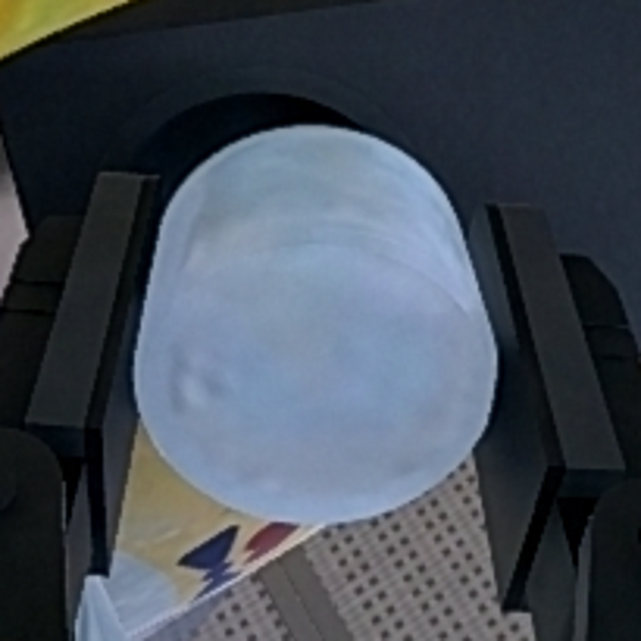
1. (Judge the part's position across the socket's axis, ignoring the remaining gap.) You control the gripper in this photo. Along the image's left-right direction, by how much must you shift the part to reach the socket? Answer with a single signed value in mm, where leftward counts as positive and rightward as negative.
+6 mm
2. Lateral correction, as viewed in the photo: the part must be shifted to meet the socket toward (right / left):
Left
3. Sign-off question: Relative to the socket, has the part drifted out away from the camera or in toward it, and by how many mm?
In toward the camera, 1 mm
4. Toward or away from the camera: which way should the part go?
Away from the camera
